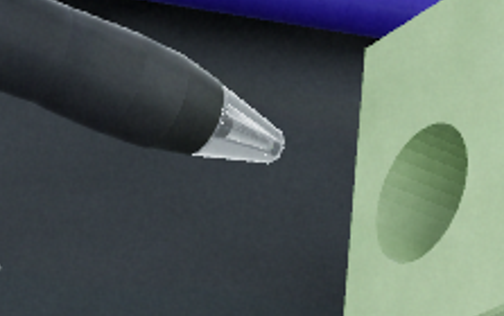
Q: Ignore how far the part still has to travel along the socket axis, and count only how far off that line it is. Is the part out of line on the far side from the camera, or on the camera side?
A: On the far side from the camera, 8.1 mm.
